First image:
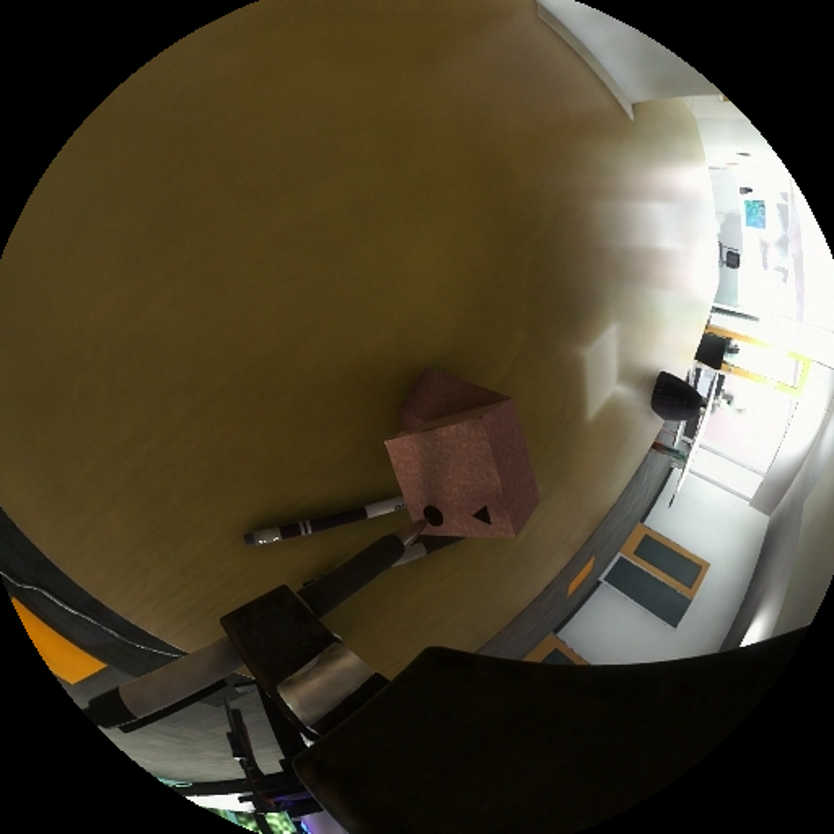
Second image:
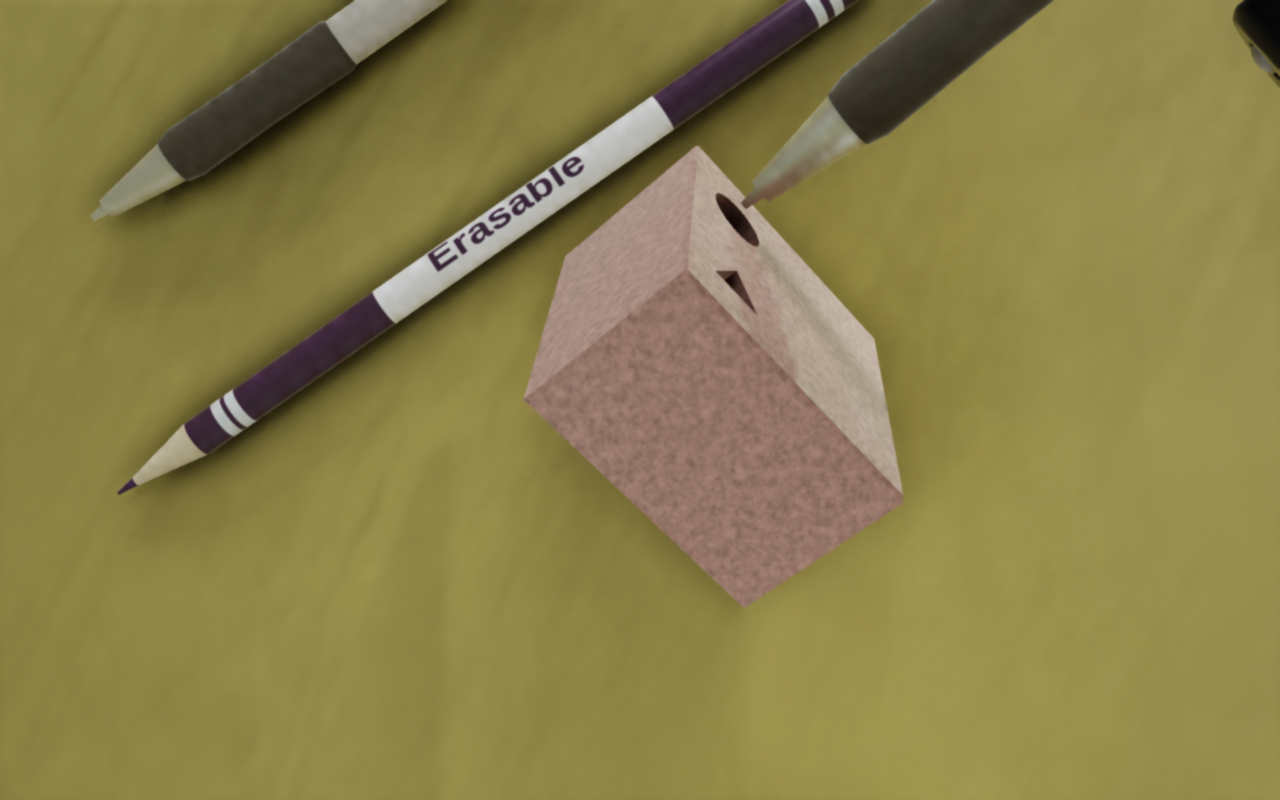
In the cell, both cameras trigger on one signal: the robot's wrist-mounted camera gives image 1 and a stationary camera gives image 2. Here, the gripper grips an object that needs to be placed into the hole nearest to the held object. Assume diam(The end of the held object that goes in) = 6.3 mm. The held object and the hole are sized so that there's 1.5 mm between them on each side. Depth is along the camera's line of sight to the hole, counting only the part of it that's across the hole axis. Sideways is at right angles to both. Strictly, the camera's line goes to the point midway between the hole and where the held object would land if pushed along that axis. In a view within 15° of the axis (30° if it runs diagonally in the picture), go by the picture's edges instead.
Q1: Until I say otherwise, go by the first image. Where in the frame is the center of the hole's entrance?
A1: x=433, y=516
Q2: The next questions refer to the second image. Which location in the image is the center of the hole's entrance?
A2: x=737, y=219
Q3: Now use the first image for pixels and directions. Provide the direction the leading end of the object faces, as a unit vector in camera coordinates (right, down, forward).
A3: [0.62, -0.25, 0.75]
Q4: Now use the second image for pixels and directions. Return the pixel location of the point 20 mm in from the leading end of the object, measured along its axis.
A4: x=855, y=111
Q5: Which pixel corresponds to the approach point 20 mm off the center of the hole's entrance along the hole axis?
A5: x=851, y=128
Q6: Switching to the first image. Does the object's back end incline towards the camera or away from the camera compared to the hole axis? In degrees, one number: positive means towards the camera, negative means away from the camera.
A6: -1
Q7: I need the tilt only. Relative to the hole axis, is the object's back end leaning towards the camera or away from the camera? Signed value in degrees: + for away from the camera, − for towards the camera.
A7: 1
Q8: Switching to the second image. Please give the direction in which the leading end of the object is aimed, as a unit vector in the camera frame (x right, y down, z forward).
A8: [-0.73, 0.58, 0.37]
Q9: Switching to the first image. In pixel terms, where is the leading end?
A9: x=427, y=519
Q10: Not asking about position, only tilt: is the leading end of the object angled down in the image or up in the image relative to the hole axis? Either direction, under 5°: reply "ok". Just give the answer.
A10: ok
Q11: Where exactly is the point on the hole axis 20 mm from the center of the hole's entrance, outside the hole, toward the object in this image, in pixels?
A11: x=399, y=543
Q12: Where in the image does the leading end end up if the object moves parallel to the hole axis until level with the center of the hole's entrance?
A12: x=430, y=517
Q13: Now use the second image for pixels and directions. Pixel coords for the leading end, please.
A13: x=743, y=205
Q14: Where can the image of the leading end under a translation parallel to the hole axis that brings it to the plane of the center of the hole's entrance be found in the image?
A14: x=735, y=212
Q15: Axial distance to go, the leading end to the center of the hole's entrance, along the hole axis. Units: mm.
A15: 1.6 mm
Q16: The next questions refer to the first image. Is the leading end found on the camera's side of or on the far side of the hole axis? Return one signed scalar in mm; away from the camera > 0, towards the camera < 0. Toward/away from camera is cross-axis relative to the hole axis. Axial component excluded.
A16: 1.8
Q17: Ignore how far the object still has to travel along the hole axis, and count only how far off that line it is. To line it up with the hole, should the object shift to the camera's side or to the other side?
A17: the camera's side
